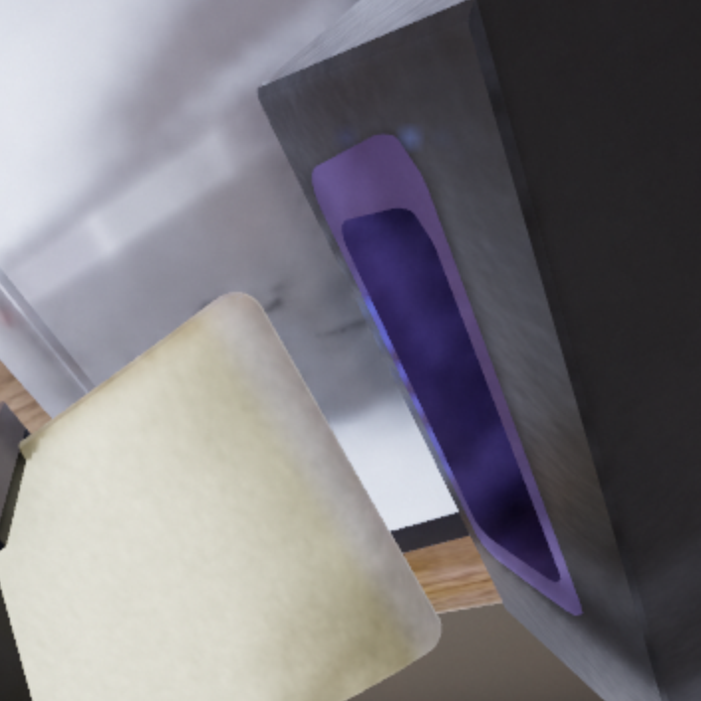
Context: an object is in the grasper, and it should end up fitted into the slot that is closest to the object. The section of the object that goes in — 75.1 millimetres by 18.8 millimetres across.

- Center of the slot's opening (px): [459, 420]
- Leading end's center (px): [349, 475]
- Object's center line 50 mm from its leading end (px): [100, 634]
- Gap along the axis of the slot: 19.4 mm
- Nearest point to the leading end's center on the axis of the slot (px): [352, 487]
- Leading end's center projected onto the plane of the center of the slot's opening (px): [462, 403]
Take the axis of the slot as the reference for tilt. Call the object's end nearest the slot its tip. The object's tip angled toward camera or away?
away
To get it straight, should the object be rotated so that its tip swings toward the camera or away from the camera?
Toward the camera
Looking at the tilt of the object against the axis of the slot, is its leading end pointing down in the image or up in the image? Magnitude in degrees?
0°
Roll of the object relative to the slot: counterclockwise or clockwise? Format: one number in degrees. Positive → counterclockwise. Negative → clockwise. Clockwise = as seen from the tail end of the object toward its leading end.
+7
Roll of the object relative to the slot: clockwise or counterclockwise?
Counterclockwise
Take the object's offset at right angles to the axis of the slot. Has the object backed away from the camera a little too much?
No
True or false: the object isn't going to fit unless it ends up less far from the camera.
False
